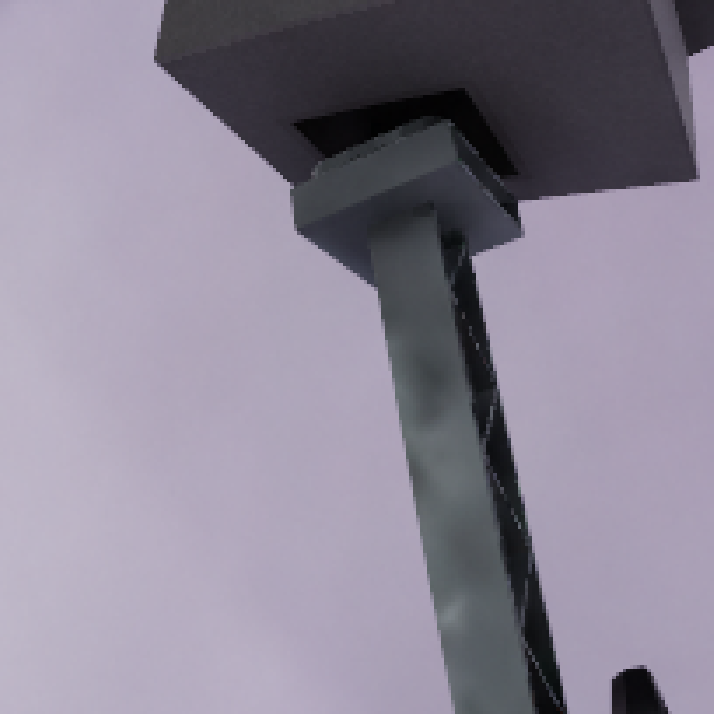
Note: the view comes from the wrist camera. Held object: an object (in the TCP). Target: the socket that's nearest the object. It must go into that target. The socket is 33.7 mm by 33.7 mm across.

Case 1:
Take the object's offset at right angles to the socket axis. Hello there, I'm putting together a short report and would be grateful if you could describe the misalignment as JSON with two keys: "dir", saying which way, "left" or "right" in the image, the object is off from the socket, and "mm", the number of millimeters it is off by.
{"dir": "left", "mm": 1.1}
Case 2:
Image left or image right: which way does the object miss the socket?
Image left
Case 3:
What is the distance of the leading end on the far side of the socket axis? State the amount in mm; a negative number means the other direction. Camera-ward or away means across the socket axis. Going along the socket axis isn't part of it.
-0.5
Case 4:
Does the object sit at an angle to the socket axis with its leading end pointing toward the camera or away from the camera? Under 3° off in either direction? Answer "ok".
Away
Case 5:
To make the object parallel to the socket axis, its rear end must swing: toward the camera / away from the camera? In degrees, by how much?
Away, 6°
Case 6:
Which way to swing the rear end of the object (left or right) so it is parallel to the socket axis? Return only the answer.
Left
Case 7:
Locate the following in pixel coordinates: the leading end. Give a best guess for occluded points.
(403,171)
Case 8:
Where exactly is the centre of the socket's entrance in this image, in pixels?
(410,148)
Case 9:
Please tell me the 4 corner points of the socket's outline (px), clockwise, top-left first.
(291,122), (464,87), (520,175), (366,198)
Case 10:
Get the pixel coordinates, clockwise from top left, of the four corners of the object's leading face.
(305,167), (437,109), (495,176), (375,224)
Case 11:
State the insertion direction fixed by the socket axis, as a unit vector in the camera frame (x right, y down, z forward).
[0.00, -0.98, 0.19]
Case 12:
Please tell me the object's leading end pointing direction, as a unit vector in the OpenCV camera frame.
[-0.20, -0.94, 0.27]
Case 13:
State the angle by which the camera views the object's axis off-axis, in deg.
56°
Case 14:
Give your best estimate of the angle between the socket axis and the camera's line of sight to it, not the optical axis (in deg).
60°
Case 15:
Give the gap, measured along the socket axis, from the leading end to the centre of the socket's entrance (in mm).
5.3 mm
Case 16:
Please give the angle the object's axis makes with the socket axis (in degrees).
12°
